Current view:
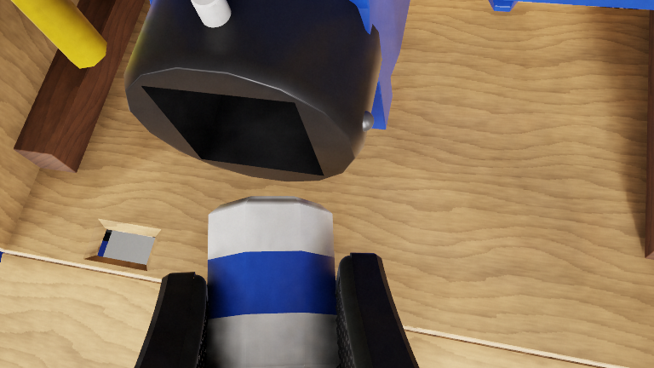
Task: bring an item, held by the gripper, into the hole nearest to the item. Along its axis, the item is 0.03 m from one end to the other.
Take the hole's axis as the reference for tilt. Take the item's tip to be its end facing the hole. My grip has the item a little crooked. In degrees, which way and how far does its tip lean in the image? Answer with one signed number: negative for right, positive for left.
15°
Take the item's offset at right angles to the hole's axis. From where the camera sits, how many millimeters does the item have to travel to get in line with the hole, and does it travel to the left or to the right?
9 mm, to the left
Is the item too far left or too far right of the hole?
right
